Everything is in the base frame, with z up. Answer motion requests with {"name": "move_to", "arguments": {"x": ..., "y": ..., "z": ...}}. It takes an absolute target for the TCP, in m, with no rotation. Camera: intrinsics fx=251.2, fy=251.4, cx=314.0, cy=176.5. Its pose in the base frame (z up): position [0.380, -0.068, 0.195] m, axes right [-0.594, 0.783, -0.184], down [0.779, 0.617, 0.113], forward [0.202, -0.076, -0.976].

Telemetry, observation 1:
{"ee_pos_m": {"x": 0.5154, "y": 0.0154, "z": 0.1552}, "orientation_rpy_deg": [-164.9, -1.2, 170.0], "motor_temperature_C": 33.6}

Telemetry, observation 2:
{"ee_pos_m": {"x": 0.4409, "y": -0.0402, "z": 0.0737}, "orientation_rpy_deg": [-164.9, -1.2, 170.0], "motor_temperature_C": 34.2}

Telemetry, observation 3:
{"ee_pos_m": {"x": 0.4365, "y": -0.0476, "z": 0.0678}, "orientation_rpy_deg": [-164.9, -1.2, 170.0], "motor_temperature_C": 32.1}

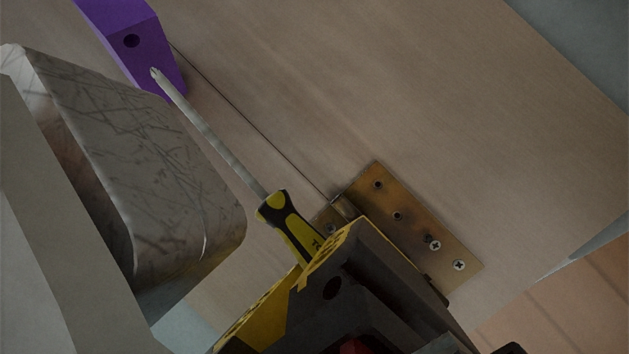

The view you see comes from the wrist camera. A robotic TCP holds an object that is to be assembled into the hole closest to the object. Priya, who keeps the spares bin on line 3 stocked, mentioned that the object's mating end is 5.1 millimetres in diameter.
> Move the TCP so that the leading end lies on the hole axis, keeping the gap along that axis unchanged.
{"name": "move_to", "arguments": {"x": 0.4341, "y": -0.0472, "z": 0.0689}}

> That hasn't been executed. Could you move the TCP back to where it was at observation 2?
{"name": "move_to", "arguments": {"x": 0.4409, "y": -0.0402, "z": 0.0737}}

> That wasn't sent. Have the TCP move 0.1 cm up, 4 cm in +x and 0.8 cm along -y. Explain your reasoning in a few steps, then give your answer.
Now at {"x": 0.4365, "y": -0.0476, "z": 0.0678}
Move by {"x": 0.0400, "y": -0.0080, "z": 0.0010}
x: 0.4365 + 0.0400 = 0.4765
y: -0.0476 - 0.0080 = -0.0556
z: 0.0678 + 0.0010 = 0.0688
So: {"name": "move_to", "arguments": {"x": 0.4765, "y": -0.0556, "z": 0.0688}}
